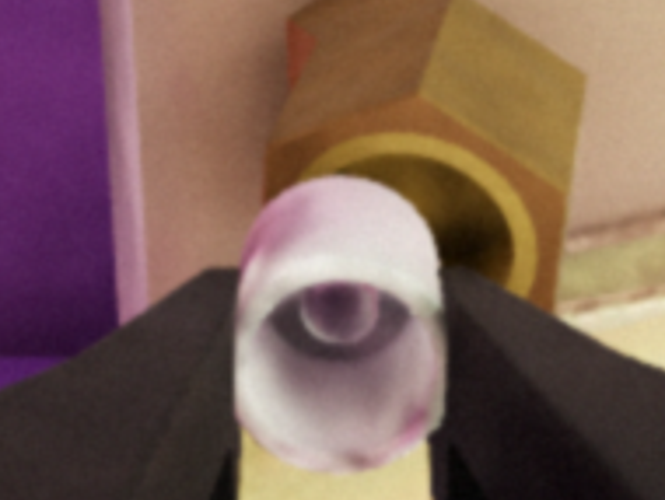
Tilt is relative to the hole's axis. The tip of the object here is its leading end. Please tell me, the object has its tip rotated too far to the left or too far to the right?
Too far to the left.
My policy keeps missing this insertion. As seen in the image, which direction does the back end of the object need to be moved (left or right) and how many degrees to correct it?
Left, 9 degrees
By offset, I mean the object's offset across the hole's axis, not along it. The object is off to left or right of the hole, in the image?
Left
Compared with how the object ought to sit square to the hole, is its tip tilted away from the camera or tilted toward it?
Away from the camera
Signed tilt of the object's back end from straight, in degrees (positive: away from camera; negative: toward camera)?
-15°
